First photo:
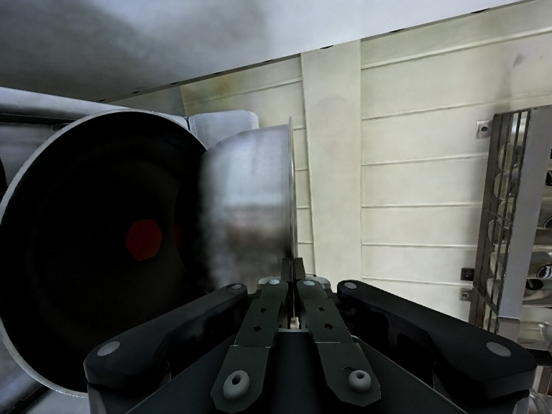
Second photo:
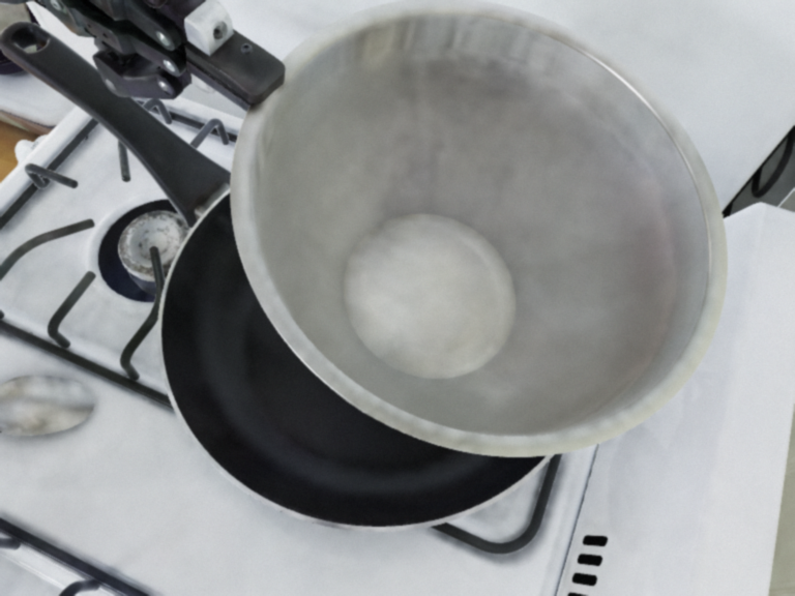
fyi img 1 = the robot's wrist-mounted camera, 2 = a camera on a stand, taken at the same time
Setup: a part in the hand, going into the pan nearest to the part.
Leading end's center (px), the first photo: (198, 221)
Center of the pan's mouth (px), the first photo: (175, 239)
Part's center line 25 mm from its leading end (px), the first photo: (218, 221)
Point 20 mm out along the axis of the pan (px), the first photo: (190, 239)
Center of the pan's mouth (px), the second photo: (380, 300)
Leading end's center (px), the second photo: (431, 292)
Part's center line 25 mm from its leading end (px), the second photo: (441, 276)
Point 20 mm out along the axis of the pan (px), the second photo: (381, 284)
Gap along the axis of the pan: 12.9 mm
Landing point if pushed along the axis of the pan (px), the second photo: (429, 302)
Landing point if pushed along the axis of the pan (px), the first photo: (189, 221)

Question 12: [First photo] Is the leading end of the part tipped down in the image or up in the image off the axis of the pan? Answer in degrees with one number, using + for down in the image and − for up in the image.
1

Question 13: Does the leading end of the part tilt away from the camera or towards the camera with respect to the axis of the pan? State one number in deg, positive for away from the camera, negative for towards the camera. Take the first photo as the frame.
-12

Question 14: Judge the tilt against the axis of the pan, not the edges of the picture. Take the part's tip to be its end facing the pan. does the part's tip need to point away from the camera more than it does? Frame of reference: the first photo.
yes

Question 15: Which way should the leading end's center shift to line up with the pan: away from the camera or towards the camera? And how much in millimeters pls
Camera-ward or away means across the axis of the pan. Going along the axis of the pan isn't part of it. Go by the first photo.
21.7 mm towards

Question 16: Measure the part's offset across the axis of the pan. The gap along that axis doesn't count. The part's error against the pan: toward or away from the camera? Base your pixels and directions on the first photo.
Away

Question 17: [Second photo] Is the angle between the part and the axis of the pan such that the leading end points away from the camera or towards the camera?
Away

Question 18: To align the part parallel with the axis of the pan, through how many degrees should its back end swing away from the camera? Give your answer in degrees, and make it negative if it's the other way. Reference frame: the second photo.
7

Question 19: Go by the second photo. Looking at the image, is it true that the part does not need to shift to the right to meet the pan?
Yes
